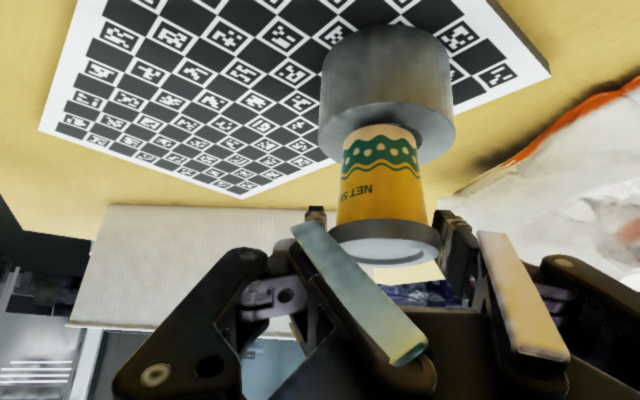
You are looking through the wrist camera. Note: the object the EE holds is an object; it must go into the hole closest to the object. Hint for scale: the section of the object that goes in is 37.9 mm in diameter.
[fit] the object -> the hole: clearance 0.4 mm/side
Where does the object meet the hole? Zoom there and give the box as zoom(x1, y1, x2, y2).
zoom(240, 10, 500, 270)
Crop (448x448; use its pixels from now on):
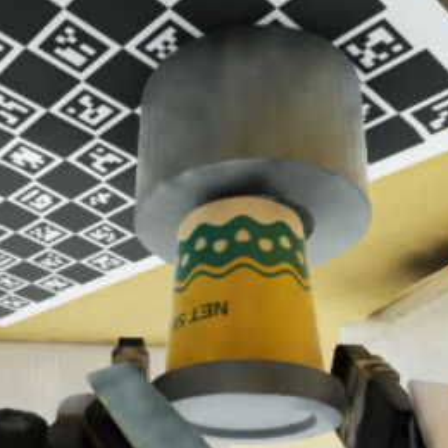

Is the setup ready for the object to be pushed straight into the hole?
Not yet. Tilt the object's back end 3° to the far side, pivoting on its leading end. Shift the object 3 mm right and 10 mm to the far side. Then slide it straight in.

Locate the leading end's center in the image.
(239, 232)

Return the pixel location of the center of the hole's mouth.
(248, 229)

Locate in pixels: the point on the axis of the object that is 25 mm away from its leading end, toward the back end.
(241, 310)

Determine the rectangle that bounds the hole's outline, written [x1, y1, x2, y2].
[185, 195, 314, 258]

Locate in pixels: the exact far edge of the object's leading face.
(240, 262)

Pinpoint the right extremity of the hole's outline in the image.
(314, 227)

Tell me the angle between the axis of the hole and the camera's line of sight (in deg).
61°

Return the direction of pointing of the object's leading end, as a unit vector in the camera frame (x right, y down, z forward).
[0.04, -0.91, 0.40]

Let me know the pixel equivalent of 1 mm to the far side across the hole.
1.6

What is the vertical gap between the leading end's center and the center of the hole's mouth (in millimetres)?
6 mm

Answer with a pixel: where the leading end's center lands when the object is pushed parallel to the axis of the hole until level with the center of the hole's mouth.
(239, 214)
